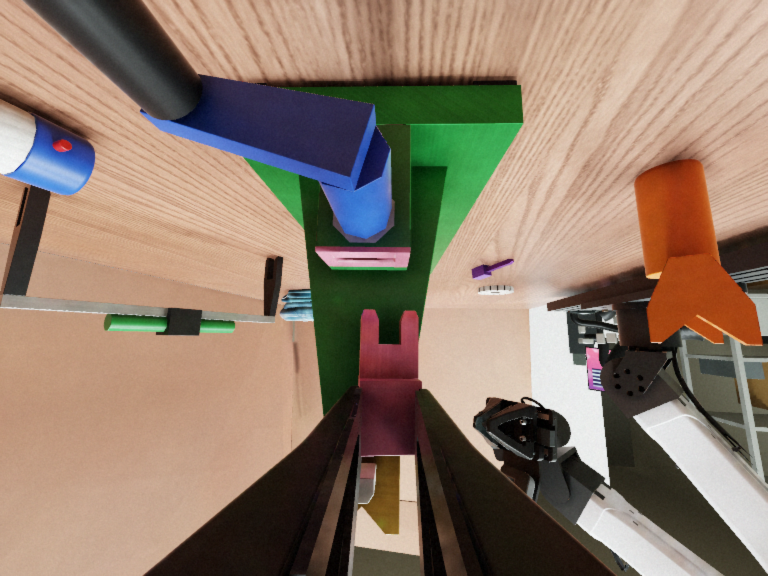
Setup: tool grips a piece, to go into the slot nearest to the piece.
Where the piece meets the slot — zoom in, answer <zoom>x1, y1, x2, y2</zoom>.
<zoom>220, 230, 550, 560</zoom>
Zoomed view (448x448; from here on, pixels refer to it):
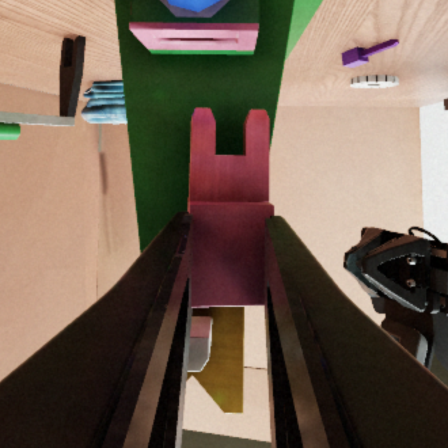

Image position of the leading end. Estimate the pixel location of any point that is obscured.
[230, 109]

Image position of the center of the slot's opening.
[197, 41]

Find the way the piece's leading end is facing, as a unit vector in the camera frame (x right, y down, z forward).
[0.02, -0.98, 0.17]

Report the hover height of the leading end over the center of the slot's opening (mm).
18

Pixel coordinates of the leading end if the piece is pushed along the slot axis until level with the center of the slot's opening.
[231, 41]

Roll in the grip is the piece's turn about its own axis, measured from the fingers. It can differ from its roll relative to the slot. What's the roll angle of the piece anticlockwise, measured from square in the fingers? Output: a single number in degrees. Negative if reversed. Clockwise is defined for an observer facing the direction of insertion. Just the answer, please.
-7

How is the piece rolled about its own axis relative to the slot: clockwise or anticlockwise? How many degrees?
8° clockwise

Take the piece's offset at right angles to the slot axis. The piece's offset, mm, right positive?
9 mm

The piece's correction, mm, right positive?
-9 mm

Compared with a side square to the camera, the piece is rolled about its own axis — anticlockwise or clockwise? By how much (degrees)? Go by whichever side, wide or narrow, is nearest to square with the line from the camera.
7° clockwise

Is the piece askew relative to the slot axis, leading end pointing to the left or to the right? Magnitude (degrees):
0°
